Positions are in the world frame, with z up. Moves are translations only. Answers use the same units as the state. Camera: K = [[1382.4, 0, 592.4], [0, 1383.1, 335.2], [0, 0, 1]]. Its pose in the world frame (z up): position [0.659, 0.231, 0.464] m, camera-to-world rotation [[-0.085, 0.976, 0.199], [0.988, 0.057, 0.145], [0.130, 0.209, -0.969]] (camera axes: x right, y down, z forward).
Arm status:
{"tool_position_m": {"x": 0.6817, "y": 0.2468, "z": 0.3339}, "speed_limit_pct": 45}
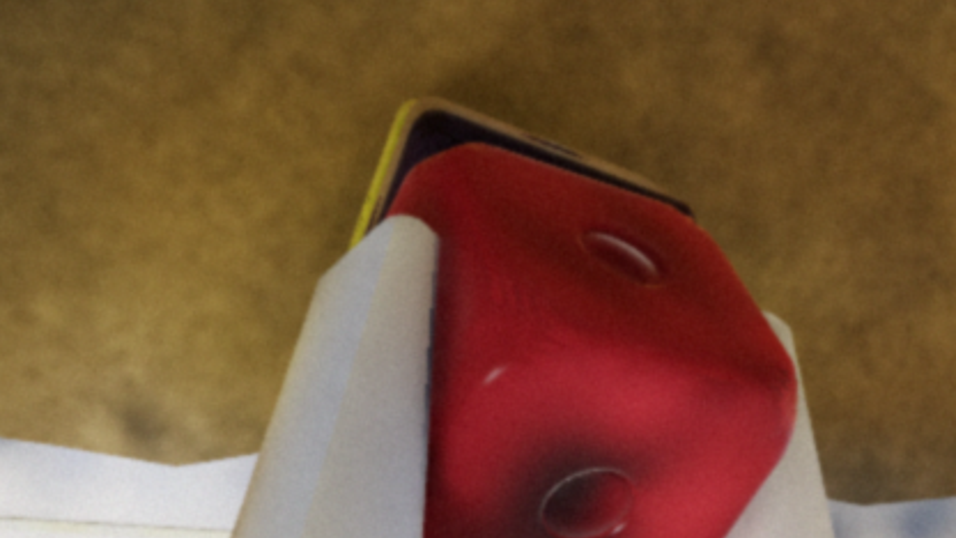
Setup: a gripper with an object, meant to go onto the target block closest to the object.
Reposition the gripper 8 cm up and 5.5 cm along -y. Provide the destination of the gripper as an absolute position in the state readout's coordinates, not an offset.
{"x": 0.6817, "y": 0.1918, "z": 0.4139}
